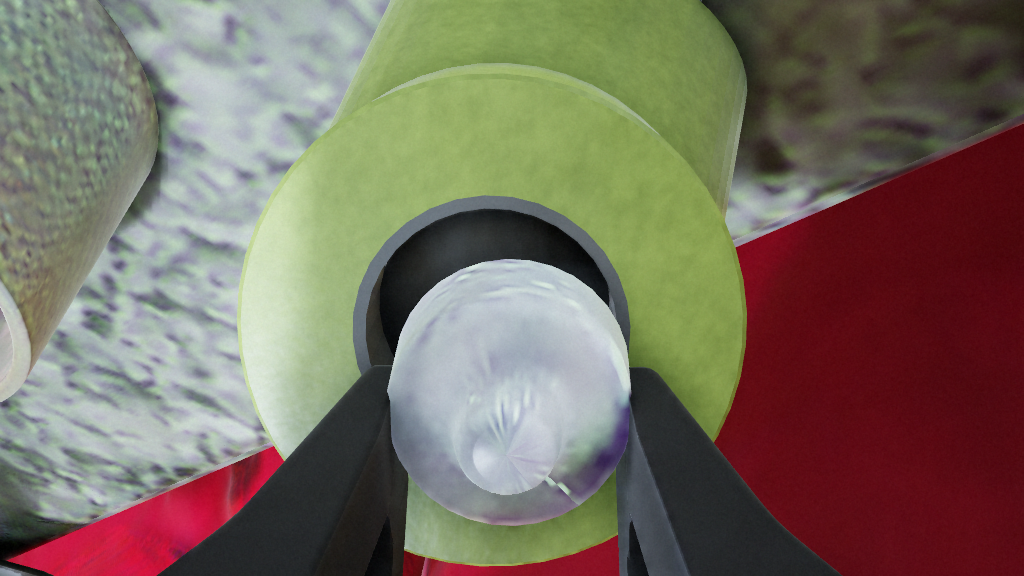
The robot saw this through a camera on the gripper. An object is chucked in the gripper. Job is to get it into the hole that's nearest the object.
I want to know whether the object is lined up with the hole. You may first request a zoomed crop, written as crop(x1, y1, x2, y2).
crop(370, 66, 880, 576)
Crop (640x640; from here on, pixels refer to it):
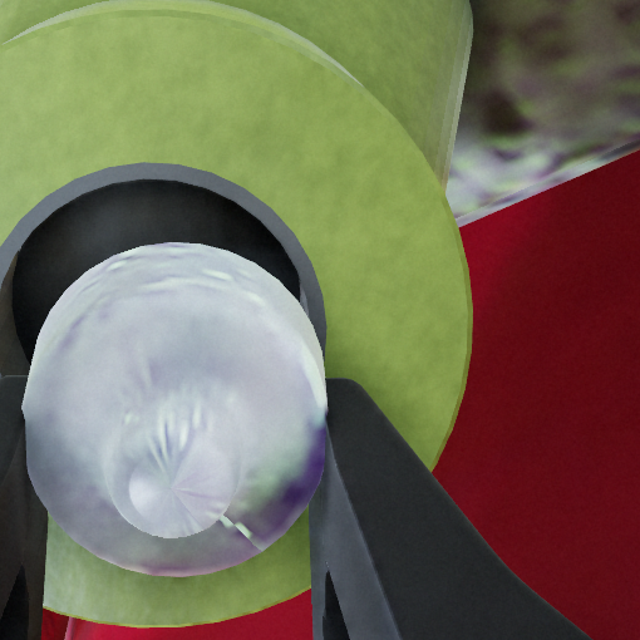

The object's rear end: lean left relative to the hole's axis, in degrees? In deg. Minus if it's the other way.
0

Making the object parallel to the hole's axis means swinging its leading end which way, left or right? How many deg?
0°

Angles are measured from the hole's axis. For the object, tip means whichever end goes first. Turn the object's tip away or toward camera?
away

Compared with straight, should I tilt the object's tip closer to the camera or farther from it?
Farther from the camera.

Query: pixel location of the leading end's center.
(178, 378)

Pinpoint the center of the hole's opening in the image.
(152, 335)

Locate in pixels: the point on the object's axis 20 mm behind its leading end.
(171, 482)

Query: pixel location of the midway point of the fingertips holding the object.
(178, 436)

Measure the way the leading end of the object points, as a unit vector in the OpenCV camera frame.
[0.02, -0.28, 0.96]

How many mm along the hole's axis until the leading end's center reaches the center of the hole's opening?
12.3 mm

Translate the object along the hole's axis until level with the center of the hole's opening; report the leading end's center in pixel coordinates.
(179, 336)

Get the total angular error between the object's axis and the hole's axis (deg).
3°
